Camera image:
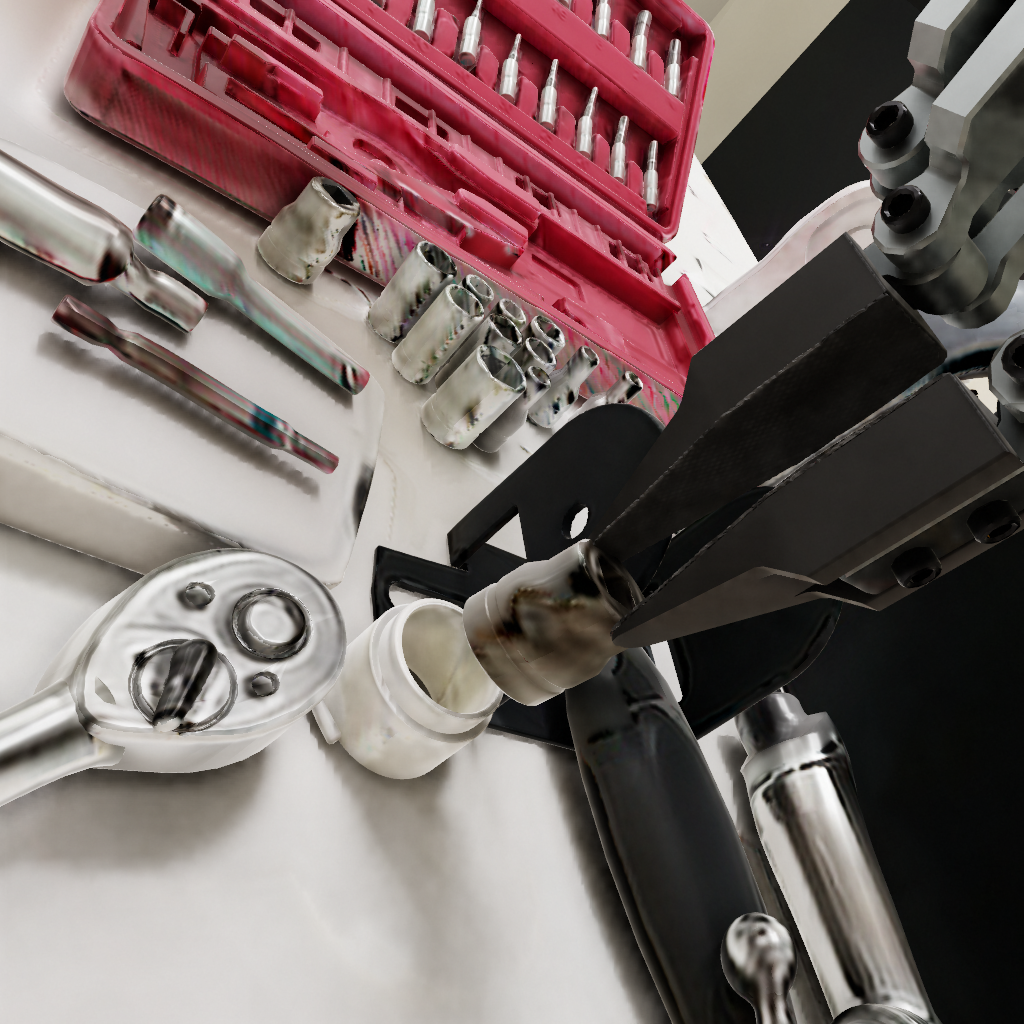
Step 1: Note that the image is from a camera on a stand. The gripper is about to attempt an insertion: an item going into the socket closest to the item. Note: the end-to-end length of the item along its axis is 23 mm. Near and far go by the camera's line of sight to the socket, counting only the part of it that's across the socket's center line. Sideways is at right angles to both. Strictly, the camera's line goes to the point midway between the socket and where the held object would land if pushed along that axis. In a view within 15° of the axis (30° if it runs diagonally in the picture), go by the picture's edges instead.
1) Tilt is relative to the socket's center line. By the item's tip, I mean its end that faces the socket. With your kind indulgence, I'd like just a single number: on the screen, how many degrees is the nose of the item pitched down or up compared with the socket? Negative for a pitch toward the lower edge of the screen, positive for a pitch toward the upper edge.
+8°
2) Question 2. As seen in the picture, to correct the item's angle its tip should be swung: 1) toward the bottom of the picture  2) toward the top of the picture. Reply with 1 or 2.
1
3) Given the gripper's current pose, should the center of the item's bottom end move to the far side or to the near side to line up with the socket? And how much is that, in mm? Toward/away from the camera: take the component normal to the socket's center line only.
Far side, 1.9 mm
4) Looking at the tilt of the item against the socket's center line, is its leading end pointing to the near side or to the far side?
Near side
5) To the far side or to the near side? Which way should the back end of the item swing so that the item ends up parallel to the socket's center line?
Near side
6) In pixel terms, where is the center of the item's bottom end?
(502, 651)
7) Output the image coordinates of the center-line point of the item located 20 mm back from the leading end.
(599, 592)
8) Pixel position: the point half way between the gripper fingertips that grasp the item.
(598, 605)
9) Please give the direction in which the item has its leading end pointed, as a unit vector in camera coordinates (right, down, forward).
[-0.75, 0.52, 0.41]
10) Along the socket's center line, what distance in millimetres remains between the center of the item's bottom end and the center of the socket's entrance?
10.6 mm
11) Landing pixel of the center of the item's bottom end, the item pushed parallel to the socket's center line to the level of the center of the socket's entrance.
(464, 683)
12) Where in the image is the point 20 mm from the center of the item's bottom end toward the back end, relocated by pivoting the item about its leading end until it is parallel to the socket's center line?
(583, 585)
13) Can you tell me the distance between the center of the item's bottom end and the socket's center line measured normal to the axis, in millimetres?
5.0 mm
